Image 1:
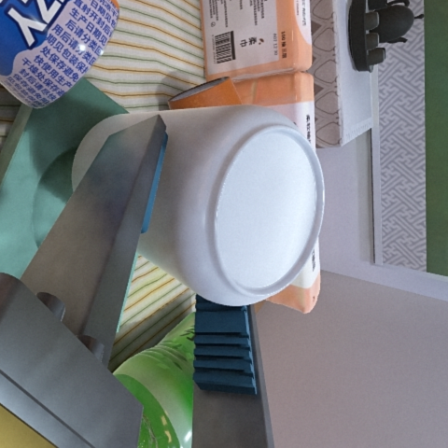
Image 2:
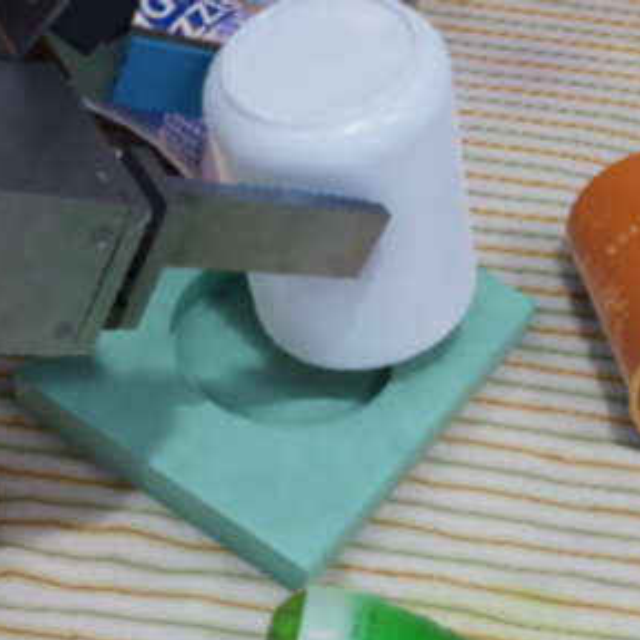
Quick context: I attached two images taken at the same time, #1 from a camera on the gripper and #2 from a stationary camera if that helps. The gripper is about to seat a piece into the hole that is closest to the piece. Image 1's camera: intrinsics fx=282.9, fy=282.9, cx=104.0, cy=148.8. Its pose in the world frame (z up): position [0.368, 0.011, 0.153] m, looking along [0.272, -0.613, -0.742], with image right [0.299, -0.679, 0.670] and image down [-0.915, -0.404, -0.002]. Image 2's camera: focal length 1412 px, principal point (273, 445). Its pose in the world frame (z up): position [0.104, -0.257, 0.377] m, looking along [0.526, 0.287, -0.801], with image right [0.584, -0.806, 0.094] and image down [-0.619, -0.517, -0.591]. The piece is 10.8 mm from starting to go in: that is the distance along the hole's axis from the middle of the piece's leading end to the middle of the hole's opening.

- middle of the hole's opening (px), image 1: (88, 207)
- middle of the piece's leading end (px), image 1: (126, 172)
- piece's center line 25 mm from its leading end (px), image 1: (149, 178)
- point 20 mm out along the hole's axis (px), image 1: (111, 212)
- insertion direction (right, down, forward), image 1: [-0.67, 0.00, 0.74]
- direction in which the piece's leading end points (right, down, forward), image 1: [-0.44, -0.06, 0.89]
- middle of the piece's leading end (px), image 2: (364, 284)
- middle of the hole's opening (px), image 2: (284, 334)
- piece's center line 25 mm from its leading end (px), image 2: (354, 232)
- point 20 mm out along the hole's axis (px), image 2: (291, 294)
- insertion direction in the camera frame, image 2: [-0.09, 0.59, 0.80]
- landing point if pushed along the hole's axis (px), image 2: (360, 305)
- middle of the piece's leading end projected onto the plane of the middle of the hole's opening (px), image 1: (114, 171)
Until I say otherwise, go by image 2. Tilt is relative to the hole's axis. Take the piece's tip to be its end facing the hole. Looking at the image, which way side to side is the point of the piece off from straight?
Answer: Right
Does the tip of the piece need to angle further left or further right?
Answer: Further left
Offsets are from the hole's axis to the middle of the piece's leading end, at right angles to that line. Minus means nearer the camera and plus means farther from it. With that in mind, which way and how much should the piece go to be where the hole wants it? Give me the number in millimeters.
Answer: -19 mm
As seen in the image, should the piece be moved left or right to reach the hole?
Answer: Left
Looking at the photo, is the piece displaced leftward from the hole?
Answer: No
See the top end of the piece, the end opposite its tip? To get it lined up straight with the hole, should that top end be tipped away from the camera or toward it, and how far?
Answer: Away from the camera, 2.8 degrees.
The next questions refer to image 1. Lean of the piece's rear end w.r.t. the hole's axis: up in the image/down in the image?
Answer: down
